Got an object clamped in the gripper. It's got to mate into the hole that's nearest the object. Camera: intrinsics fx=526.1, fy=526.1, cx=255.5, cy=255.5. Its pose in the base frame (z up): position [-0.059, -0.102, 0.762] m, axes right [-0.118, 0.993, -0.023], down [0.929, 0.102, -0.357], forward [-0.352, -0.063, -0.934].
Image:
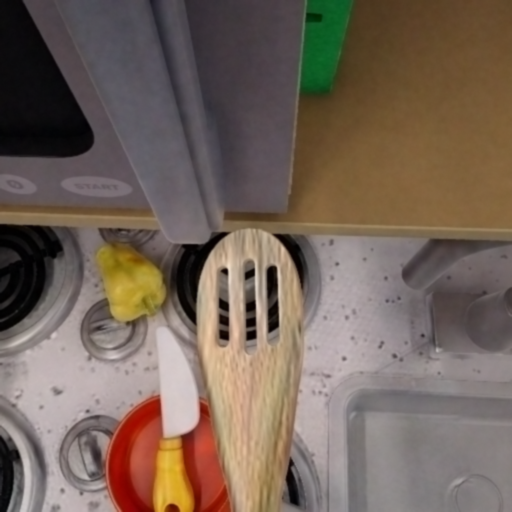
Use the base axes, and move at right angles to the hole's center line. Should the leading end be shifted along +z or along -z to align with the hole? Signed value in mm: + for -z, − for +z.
-8.0

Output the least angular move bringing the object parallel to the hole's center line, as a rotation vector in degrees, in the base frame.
[1, -4, 0]

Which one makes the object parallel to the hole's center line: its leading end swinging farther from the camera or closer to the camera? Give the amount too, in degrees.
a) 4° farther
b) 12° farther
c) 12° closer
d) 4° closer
a

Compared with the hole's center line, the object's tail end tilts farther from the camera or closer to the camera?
Farther

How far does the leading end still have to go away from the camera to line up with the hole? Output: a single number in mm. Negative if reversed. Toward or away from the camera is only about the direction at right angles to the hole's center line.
-7.9

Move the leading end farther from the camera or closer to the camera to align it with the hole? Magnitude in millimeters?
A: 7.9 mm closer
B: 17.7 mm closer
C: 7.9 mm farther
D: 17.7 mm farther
A

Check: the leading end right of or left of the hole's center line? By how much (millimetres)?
Left, 11.4 mm

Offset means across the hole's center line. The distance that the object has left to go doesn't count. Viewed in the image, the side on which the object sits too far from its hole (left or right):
Left

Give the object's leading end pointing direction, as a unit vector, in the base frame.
[-0.99, -0.14, 0.07]

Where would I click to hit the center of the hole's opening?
(274, 17)

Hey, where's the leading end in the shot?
(246, 228)

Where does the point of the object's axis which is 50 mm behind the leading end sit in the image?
(250, 398)

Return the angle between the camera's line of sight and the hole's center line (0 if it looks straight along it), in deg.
45°

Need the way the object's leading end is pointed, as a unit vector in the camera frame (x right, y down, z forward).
[-0.03, -0.96, 0.29]

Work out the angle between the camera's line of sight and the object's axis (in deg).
70°

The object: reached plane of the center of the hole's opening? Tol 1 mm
No

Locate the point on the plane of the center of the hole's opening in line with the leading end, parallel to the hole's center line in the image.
(242, 35)
